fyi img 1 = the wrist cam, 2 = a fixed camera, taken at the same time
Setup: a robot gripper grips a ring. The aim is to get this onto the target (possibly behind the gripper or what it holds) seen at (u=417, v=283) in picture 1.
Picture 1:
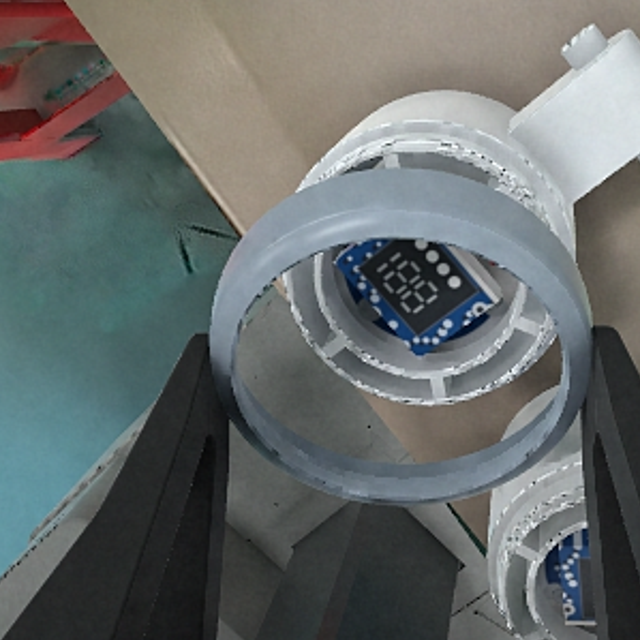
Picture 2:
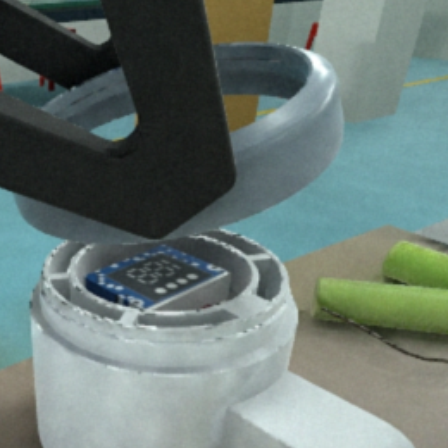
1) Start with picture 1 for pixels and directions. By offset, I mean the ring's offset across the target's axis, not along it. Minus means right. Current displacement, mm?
-0.7 mm
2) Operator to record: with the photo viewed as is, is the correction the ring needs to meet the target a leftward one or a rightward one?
Leftward
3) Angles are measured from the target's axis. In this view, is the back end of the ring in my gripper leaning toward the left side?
No
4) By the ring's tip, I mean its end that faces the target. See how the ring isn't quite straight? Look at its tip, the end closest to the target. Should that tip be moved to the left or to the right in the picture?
Right
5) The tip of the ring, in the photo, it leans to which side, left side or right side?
left
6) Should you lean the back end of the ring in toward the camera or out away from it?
toward
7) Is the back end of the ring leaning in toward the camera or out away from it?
away
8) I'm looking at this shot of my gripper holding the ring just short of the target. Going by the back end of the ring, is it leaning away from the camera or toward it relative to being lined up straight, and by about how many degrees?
Away from the camera, 10°
